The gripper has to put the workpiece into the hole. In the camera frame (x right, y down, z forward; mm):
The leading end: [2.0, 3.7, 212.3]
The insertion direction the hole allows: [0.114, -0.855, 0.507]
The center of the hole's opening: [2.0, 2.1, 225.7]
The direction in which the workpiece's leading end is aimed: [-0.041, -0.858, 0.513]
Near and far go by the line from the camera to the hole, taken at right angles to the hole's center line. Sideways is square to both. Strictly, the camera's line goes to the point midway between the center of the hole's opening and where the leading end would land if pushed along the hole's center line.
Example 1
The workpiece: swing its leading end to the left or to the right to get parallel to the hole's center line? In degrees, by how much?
Right, 9°
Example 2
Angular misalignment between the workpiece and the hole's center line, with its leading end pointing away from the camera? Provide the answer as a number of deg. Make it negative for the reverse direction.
1
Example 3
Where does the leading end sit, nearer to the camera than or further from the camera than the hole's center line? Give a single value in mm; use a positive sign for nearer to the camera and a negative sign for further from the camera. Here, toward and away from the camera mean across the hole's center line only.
10.8
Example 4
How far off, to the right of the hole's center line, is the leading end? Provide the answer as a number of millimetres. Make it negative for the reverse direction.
0.2
